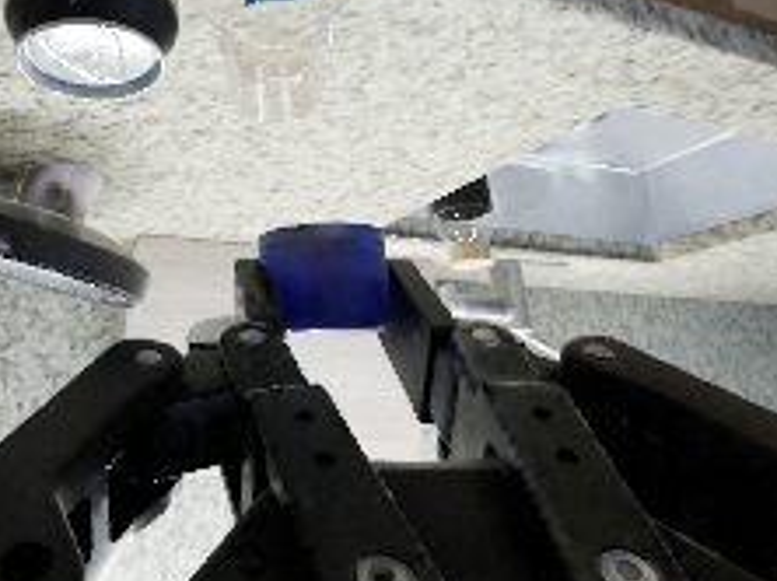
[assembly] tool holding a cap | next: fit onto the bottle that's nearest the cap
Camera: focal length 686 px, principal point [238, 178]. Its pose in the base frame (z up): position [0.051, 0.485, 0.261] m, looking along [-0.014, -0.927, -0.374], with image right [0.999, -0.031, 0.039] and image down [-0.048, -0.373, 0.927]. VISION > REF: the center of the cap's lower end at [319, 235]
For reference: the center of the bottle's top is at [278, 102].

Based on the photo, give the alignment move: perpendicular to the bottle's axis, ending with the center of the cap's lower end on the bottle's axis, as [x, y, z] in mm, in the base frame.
[-7.9, 2.0, 0.0]
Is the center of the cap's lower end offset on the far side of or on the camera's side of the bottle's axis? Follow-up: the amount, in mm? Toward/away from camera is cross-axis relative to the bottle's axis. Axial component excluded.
Far side, 3 mm
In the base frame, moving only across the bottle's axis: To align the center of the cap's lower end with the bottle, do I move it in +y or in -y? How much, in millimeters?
+y, 2 mm
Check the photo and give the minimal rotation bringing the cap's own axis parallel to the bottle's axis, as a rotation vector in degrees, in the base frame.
[-5, 1, 0]
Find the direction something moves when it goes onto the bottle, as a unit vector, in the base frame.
[0.00, 0.00, -1.00]
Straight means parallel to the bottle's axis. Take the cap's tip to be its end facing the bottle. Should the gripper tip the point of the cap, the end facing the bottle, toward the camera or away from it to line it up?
Away from it
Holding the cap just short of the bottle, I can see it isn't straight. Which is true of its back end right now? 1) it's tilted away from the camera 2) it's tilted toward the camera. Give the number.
1
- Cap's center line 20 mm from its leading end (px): [325, 319]
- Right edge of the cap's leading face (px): [383, 232]
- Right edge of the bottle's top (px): [327, 98]
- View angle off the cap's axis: 78°
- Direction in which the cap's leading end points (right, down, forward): [-0.03, -0.96, 0.29]
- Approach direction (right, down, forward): [-0.04, -0.93, 0.37]
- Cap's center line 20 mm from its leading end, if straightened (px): [327, 318]
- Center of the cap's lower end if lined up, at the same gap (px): [287, 234]
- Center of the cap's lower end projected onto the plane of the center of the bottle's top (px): [308, 104]
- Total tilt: 5°
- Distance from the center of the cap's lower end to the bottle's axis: 8 mm
